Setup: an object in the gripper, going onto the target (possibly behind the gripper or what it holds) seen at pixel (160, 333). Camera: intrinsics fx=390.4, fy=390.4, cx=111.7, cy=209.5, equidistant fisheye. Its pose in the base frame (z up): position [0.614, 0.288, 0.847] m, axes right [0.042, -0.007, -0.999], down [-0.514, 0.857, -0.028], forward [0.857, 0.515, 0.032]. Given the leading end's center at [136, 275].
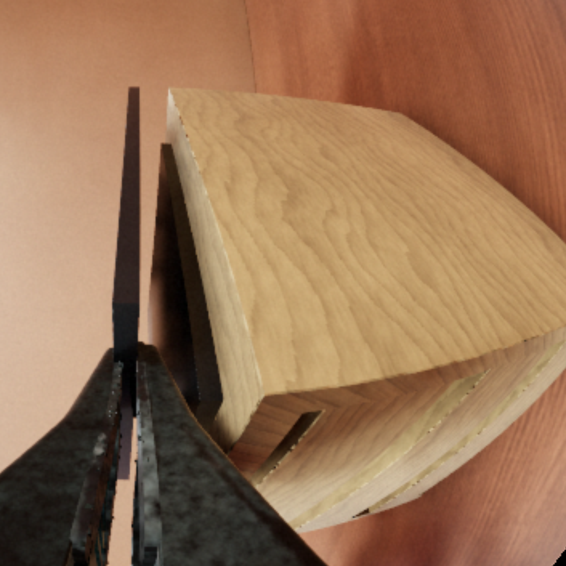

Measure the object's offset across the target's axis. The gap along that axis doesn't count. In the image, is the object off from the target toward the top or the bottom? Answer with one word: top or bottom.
top
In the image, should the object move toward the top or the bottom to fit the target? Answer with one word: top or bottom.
bottom
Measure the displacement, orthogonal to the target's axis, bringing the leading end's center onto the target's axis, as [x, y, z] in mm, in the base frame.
[-11.0, 22.0, 0.0]
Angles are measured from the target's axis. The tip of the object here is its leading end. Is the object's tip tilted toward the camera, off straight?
Yes.
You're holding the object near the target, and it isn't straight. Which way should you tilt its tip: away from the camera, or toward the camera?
away
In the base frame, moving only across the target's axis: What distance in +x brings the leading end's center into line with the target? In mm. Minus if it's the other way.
-11.0
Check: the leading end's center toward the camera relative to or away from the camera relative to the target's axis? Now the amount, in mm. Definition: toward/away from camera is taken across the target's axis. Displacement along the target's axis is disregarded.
Unclear from this view: somewhere between 21.0 mm toward and 2.0 mm away. A closer look or another angle would help.
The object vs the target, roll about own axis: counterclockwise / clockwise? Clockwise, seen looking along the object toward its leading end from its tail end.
Clockwise
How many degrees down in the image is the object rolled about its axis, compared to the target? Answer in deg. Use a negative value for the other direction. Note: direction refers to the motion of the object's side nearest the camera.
2
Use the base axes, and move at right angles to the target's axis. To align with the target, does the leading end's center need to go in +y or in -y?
+y
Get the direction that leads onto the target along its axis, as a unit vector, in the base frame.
[0.00, 0.00, -1.00]
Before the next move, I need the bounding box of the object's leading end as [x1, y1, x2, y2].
[129, 86, 140, 480]
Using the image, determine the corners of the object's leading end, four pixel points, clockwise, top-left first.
[139, 86], [140, 303], [129, 480], [135, 267]
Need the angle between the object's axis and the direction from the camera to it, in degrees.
90°
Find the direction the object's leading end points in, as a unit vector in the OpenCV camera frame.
[1.00, 0.02, -0.06]
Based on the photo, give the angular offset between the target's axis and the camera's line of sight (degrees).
84°
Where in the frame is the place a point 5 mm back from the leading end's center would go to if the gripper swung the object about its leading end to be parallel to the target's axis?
[124, 275]
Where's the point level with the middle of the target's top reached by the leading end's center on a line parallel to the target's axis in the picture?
[163, 276]
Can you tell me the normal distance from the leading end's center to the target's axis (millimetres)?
24.6 mm
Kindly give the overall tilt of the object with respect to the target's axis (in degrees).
2°
